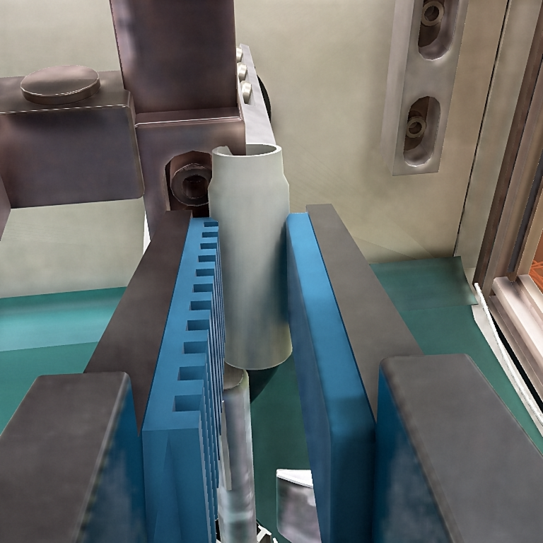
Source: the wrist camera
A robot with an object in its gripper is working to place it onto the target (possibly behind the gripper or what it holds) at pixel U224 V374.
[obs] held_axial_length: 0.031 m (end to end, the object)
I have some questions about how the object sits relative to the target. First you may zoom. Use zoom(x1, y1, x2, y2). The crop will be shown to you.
zoom(110, 150, 390, 430)
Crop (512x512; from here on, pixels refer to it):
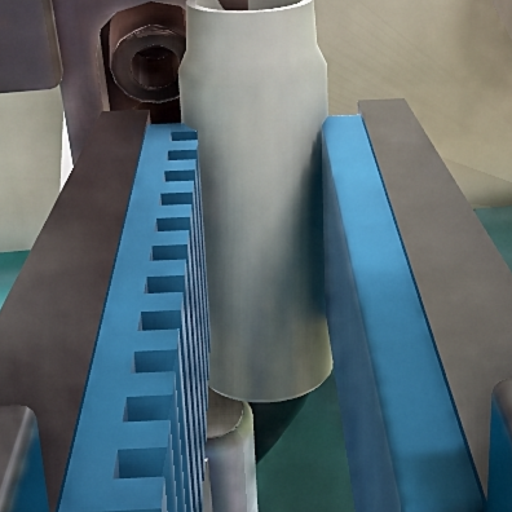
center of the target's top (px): (208, 410)
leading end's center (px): (266, 370)
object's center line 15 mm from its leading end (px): (258, 199)
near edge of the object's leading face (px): (270, 405)
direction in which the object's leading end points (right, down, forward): [0.03, 0.93, 0.38]
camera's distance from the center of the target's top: 9.9 cm
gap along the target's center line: 4 mm
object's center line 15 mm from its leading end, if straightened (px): (260, 230)
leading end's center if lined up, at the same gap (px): (205, 376)
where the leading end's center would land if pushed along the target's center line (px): (267, 404)
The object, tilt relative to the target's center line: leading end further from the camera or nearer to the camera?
nearer
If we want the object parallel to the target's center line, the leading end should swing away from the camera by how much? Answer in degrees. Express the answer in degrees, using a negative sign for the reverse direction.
17
